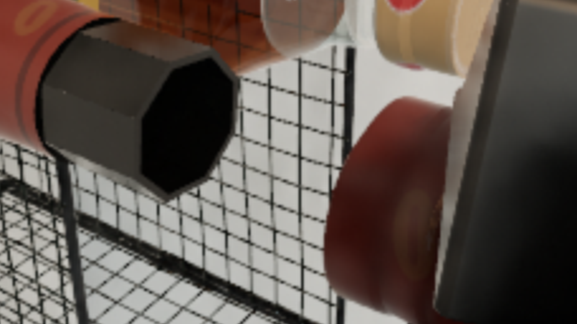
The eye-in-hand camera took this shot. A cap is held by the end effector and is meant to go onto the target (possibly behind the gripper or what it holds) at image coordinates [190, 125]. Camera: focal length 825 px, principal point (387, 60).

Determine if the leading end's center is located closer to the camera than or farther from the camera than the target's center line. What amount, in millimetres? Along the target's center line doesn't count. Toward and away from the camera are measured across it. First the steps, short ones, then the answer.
Leading end at (374, 193), target at (190, 125)
Gap along the axis ≈ 34.7 mm
Pushed straight on, it lands at (198, 129)
Its miss has a component of 8.5 px farther from the camera
Scale that way ≈ 3.58 px/mm
Offset = 8.5 / 3.58 = 2.4 mm
Final answer: Farther, 2.4 mm

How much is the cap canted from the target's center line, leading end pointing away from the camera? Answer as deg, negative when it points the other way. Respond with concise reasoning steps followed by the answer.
Leading end at (374, 193)
10 mm back along its center line: (432, 214)
If it were straight, that would be at (433, 214)
The difference has a component of 0.4 px closer to the camera
At about 2.25 px/mm, that's 0.4 / 2.25 = 0.2 mm
Its back end leans asin(0.2 / 10) = 1° that way, so its leading end points farther from the camera
Final answer: 1

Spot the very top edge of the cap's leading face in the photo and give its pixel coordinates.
(409, 95)

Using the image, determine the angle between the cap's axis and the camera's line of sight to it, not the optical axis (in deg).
66 deg

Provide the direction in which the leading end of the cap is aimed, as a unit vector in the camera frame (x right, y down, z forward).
[-0.86, -0.24, 0.44]
